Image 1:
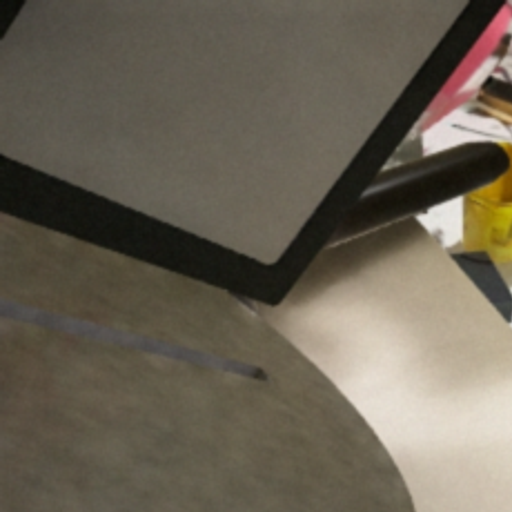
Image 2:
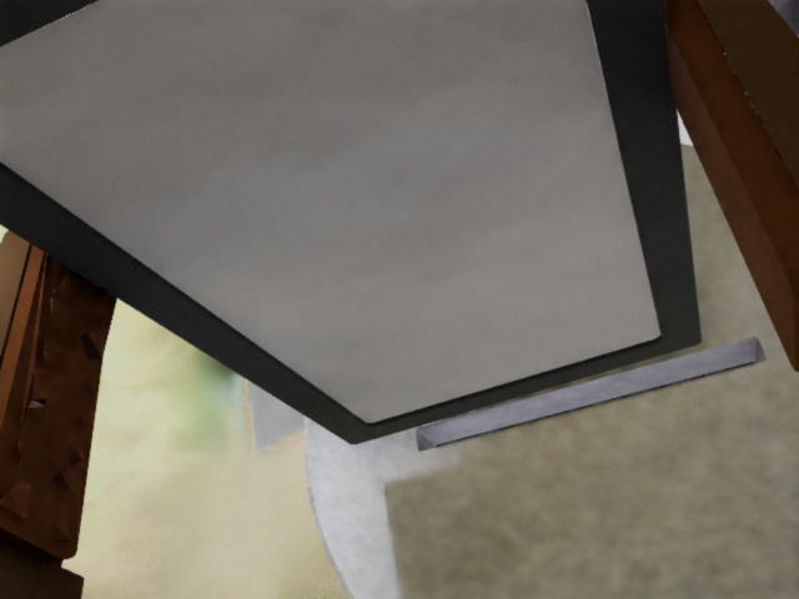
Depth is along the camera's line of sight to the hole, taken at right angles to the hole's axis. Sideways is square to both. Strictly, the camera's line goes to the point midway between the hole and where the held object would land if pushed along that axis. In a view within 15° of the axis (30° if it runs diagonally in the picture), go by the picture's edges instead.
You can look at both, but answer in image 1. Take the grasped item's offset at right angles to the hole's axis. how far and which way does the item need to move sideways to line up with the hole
7.1 mm right

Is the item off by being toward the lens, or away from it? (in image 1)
Toward the lens, 7.0 mm.
